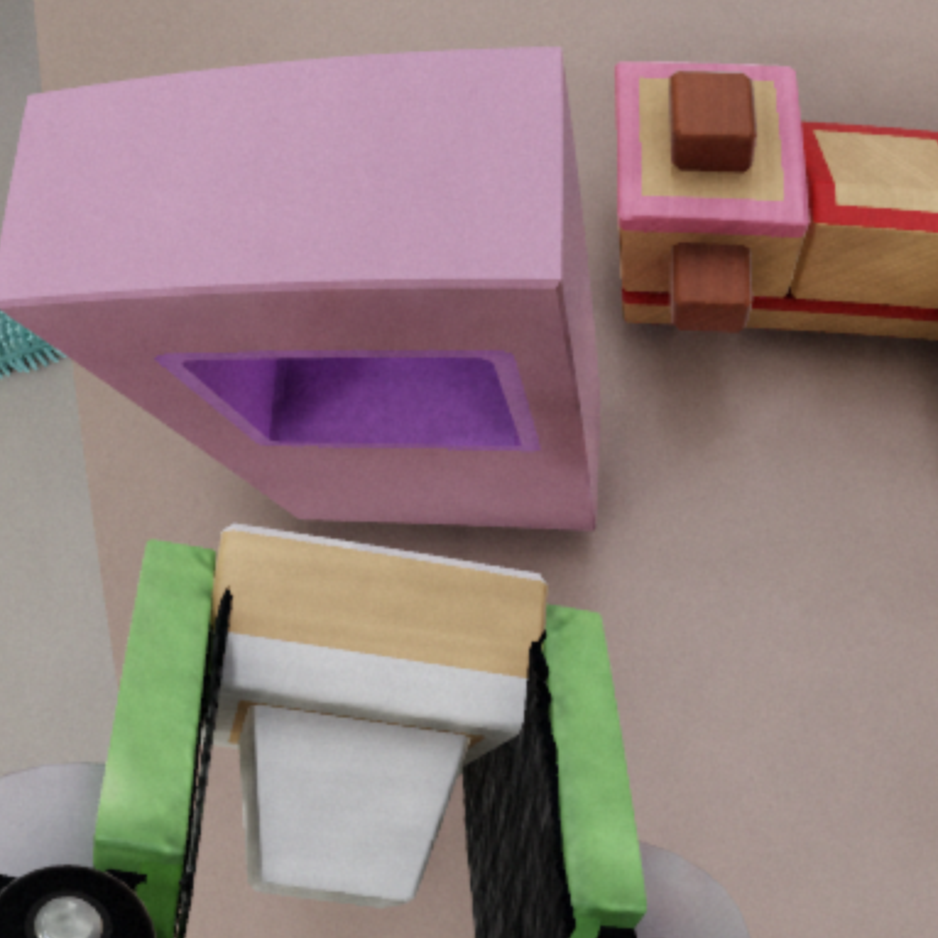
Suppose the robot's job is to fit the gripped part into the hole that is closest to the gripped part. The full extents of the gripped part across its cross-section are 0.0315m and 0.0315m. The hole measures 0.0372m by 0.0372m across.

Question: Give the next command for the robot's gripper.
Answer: Swing the gripped part's back end 2 degrees to the right and 11 degrees away from the viewer, pivoting on its leading end. Twist it 21 degrees anticlockwise, as seen from its back end. Move the gripped part 21.5 mm away from the viewer. Then push it straight in.
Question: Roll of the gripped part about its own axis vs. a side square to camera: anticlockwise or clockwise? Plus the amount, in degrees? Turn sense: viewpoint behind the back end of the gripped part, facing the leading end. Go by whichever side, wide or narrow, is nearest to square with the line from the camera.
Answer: clockwise, 7 degrees
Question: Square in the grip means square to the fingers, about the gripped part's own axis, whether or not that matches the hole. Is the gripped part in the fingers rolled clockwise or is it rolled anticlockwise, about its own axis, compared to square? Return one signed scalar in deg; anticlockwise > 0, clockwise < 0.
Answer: 1
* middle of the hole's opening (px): (365, 405)
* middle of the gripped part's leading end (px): (364, 594)
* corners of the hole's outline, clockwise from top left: (177, 360), (491, 358), (522, 446), (271, 442)
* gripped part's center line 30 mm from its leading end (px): (328, 877)
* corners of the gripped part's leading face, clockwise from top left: (223, 517), (552, 572), (470, 653), (212, 613)
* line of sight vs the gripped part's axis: 72 degrees
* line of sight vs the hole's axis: 73 degrees
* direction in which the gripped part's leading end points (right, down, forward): [0.13, -0.95, 0.27]
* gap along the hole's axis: 27.2 mm
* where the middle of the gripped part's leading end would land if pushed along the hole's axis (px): (382, 351)
